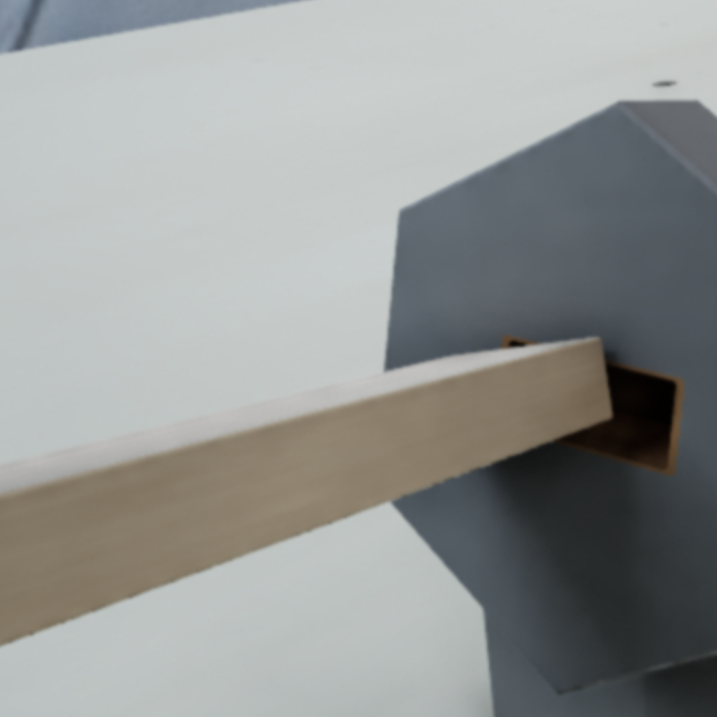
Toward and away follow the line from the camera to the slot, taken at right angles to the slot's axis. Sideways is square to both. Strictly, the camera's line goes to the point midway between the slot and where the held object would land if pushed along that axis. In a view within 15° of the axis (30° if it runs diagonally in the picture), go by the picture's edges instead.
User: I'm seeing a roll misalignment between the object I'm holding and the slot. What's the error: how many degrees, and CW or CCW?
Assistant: 17.9° CCW
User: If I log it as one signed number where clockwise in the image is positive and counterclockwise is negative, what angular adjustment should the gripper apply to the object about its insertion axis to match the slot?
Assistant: 17.9°
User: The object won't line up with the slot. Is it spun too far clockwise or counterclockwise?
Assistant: It's spun 17.9° too far counterclockwise.
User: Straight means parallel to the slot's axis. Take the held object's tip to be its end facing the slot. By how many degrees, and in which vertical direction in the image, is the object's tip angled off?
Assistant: 1.5° down
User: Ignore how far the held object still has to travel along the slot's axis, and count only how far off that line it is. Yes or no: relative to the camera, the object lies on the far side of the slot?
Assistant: Yes
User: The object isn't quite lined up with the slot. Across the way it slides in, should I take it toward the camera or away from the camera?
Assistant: toward
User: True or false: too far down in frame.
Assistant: False
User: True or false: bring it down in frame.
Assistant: True
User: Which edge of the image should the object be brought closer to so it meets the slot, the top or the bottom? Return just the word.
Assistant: bottom
